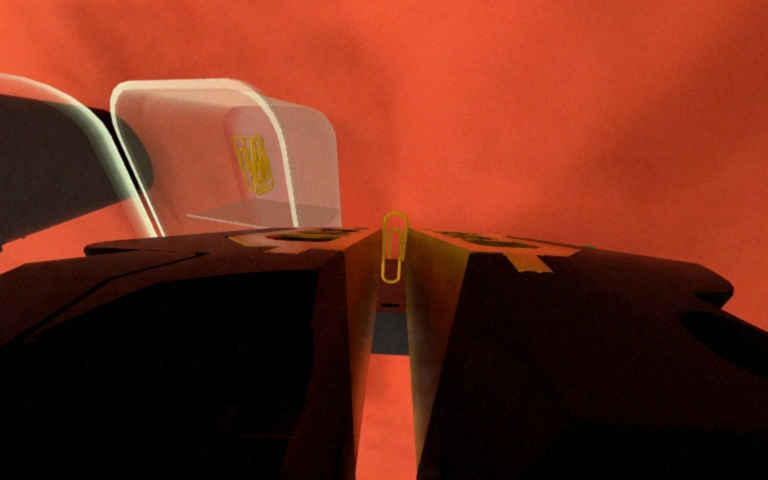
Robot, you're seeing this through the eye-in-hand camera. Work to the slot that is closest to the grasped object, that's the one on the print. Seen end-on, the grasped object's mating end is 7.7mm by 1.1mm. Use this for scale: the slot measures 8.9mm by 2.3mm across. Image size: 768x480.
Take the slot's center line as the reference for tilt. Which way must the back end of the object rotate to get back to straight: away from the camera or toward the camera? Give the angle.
Away from the camera, 10.0°

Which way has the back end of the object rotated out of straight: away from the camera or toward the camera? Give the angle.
Toward the camera, 10.0°

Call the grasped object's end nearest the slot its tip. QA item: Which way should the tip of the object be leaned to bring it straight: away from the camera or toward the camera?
The tip should be leaned 10.0° toward the camera.

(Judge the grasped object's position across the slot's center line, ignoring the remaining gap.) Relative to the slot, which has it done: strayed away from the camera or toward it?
toward
